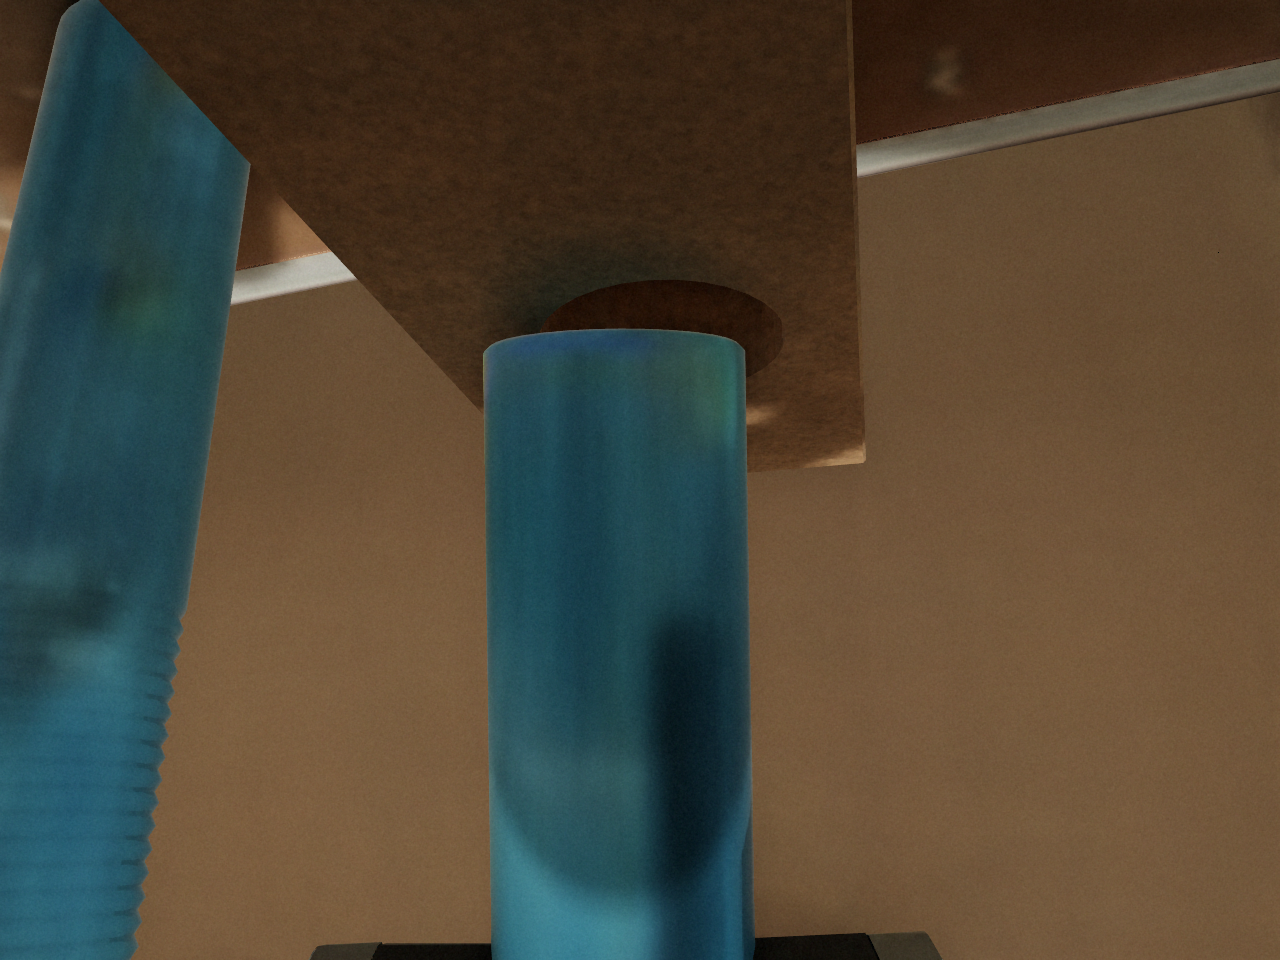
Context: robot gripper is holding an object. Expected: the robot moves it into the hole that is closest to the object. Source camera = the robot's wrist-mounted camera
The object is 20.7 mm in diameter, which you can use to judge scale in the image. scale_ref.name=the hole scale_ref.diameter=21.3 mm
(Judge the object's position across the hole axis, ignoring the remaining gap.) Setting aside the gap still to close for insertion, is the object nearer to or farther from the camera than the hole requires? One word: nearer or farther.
nearer
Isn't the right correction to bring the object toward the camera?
No
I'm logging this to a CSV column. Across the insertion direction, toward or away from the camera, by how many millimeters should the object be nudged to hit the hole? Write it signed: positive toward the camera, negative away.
-6.7
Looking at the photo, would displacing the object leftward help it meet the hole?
No
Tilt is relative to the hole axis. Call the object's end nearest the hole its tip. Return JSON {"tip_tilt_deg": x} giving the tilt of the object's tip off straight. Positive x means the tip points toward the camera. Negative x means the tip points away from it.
{"tip_tilt_deg": 19}
